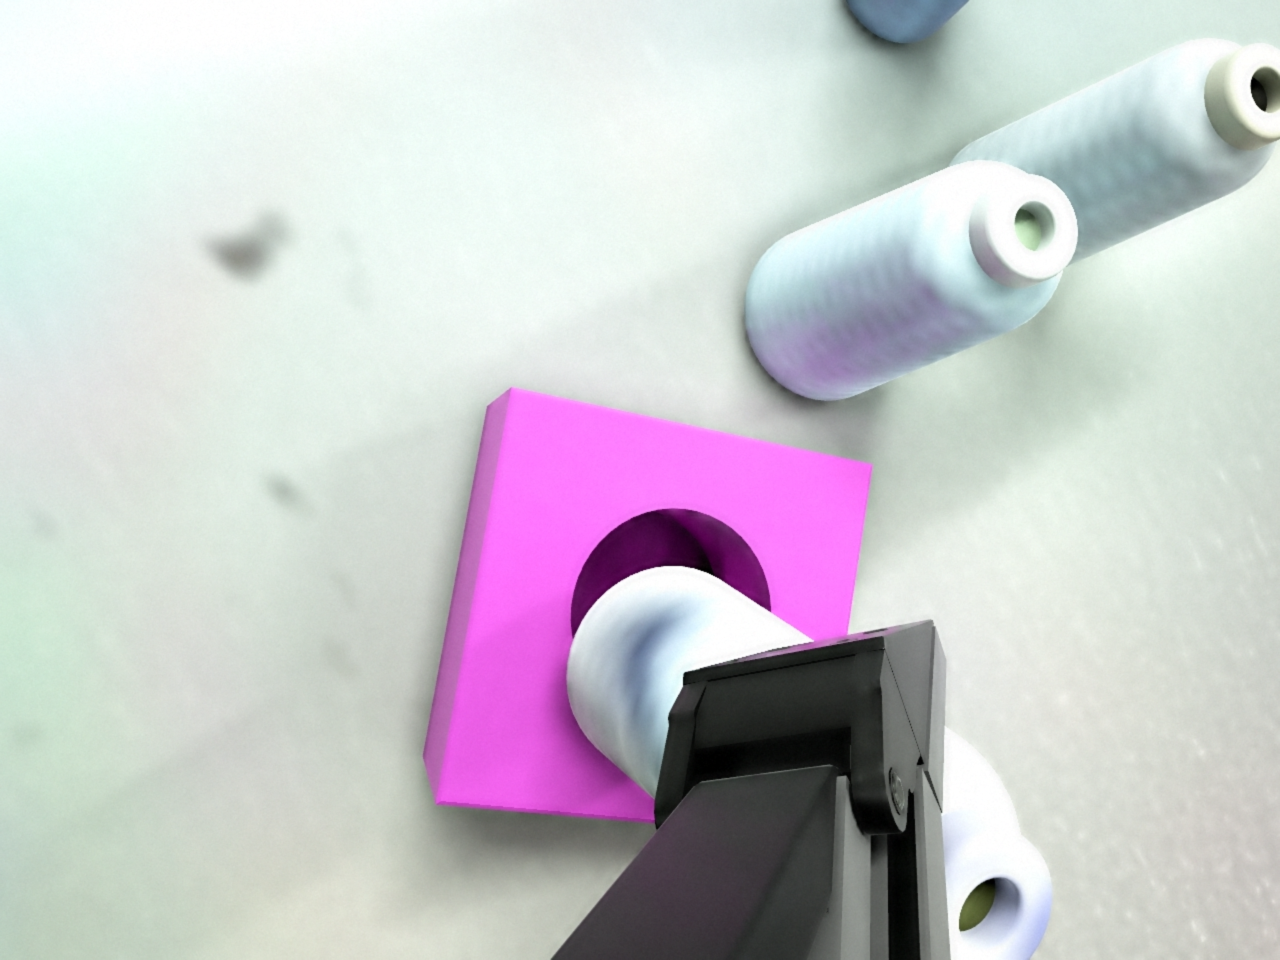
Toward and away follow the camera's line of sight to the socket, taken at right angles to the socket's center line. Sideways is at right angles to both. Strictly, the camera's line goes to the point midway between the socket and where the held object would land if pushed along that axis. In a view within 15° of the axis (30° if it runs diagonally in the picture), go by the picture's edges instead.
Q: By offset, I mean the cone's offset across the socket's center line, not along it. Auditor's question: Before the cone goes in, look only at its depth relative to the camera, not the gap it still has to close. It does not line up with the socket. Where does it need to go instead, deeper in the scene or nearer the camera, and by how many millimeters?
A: Deeper in the scene, 1.6 mm
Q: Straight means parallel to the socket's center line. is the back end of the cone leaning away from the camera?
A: yes
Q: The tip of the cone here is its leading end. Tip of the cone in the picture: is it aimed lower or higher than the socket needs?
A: higher
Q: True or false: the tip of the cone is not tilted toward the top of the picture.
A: False
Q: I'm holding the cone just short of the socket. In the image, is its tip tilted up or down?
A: Up
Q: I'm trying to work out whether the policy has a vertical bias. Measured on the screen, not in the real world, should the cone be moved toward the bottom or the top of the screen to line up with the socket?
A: Top
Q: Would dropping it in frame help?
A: No
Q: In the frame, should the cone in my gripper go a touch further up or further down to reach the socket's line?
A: up
